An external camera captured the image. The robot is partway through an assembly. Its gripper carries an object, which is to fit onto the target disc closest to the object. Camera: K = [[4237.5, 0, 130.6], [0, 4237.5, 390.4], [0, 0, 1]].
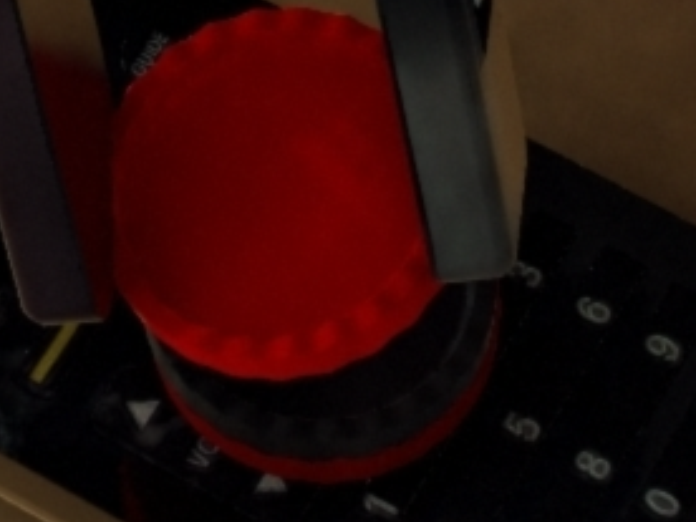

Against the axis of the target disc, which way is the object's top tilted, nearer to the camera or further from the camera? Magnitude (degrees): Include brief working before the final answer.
Lower end at [287, 205]
10 mm back along its center line: [264, 166]
If it were straight, that would be at [289, 157]
The difference has a component of 8.6 px nearer to the camera
At about 10.5 px/mm, that's 8.6 / 10.5 = 0.8 mm
Its top leans asin(0.8 / 10) = 5° that way, so its lower end points further from the camera
Final answer: nearer, 5 degrees

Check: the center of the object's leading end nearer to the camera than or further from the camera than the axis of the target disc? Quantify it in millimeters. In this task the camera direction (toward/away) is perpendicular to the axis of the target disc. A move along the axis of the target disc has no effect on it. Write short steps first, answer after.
Lower end at [287, 205], target disc at [319, 273]
Gap along the axis ≈ 17.5 mm
Pushed straight on, it lands at [285, 283]
Its miss has a component of 11.1 px nearer to the camera
Scale that way ≈ 9.92 px/mm
Offset = 11.1 / 9.92 = 1.1 mm
Final answer: nearer, 1.1 mm

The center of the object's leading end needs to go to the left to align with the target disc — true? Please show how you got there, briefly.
Lower end at [287, 205], target disc at [319, 273]
Gap along the axis ≈ 17.5 mm
Pushed straight on, it lands at [285, 283]
Its miss has a component of 33.5 px to the left
Scale that way ≈ 10.82 px/mm
Offset = 33.5 / 10.82 = 3.1 mm
Final answer: no

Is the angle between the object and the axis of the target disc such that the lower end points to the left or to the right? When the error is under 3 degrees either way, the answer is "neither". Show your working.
Lower end at [287, 205]
10 mm back along its center line: [264, 166]
If it were straight, that would be at [289, 157]
The difference has a component of 24.8 px to the left
At about 11.58 px/mm, that's 24.8 / 11.58 = 2.1 mm
Its top leans asin(2.1 / 10) = 12° that way, so its lower end points to the right
Final answer: right

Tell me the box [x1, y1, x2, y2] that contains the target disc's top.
[141, 114, 498, 439]

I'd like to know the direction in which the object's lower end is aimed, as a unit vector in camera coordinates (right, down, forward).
[0.24, 0.30, 0.92]
